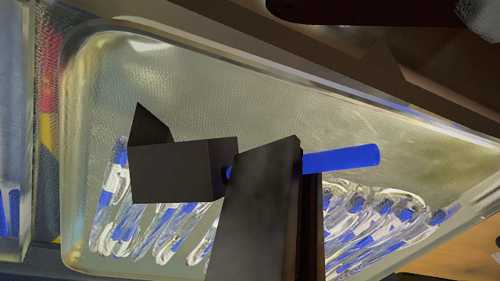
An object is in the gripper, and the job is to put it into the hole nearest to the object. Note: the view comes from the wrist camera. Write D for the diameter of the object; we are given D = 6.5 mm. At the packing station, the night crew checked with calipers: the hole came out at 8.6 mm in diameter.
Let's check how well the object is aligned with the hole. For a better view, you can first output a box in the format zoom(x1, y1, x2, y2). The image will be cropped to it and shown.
zoom(180, 120, 280, 220)
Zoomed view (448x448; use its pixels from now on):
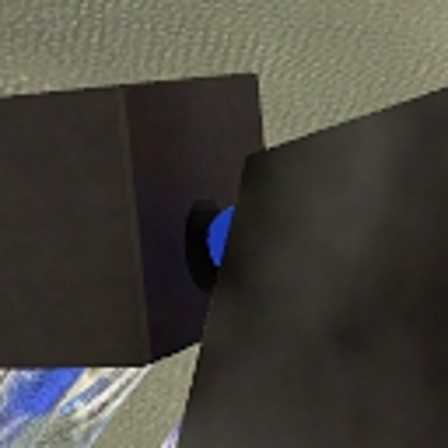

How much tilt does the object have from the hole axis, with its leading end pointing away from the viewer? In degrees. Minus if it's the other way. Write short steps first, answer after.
If it were straight, the object would be seen about 64° from end-on
It's seen about 48° from end-on
Its tail end leans 64 - 48 = 16° toward the viewer, so its leading end points away from the viewer
Answer: 16

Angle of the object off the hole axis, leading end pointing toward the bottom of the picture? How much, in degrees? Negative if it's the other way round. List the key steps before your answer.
Leading end at [223, 243]
10 mm back along its center line: [314, 230]
If it were straight, that would be at [332, 237]
The difference has a component of 7.2 px toward the top of the picture
At about 12.34 px/mm, that's 7.2 / 12.34 = 0.6 mm
Its tail end leans asin(0.6 / 10) = 3° that way, so its leading end points toward the bottom of the picture
Answer: 3

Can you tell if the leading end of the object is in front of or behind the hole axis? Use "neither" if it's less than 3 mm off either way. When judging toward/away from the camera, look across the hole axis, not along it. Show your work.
Leading end at [223, 243], hole at [207, 244]
Gap along the axis ≈ 3.5 mm
Pushed straight in, it lands at [186, 245]
Its miss has a component of 21.1 px toward the viewer
Scale that way ≈ 5.28 px/mm
Offset = 21.1 / 5.28 = 4.0 mm
Answer: in front

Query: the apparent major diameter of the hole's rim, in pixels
98

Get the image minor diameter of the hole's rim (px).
44

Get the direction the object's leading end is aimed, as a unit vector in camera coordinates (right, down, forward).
[-0.77, 0.16, 0.61]

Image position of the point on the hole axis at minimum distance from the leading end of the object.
[243, 242]
